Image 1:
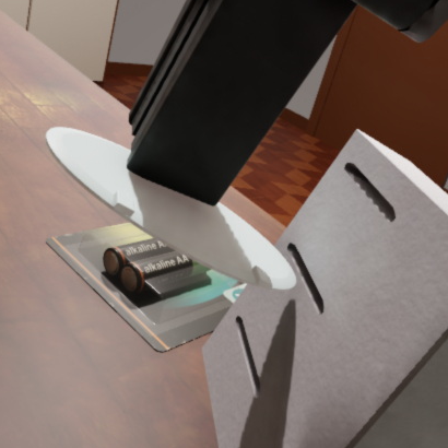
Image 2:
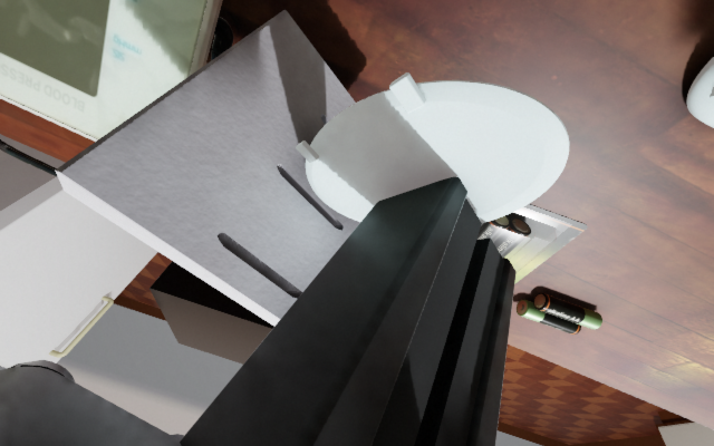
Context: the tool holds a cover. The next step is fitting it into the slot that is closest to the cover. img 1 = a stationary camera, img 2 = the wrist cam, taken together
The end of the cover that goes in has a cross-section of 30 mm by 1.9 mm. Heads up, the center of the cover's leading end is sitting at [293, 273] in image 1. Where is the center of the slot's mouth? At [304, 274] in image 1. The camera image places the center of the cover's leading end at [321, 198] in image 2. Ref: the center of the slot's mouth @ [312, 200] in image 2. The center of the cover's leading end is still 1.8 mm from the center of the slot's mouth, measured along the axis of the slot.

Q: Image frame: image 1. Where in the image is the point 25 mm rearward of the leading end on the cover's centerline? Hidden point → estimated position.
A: [216, 230]

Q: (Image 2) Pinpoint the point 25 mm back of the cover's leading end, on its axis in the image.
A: [369, 185]

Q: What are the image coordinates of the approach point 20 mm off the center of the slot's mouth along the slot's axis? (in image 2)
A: [351, 186]

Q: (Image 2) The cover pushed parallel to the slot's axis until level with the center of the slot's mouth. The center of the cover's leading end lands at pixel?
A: [318, 199]

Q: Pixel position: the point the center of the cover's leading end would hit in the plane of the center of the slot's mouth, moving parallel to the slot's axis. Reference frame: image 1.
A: [299, 276]

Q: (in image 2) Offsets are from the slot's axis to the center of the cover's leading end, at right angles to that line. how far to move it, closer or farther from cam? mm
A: closer, 2.4 mm

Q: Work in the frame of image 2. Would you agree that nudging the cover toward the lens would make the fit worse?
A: No

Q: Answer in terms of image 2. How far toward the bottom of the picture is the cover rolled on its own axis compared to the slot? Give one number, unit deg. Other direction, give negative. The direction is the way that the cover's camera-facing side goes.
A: -0.6

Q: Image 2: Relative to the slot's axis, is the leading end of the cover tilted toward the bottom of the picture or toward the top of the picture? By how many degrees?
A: 1.2 degrees up

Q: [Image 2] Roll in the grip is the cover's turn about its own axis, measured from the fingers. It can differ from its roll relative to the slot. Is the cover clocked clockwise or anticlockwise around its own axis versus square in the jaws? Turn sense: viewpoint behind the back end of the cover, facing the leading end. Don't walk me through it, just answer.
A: anticlockwise

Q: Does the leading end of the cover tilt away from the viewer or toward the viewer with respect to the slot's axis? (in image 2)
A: away
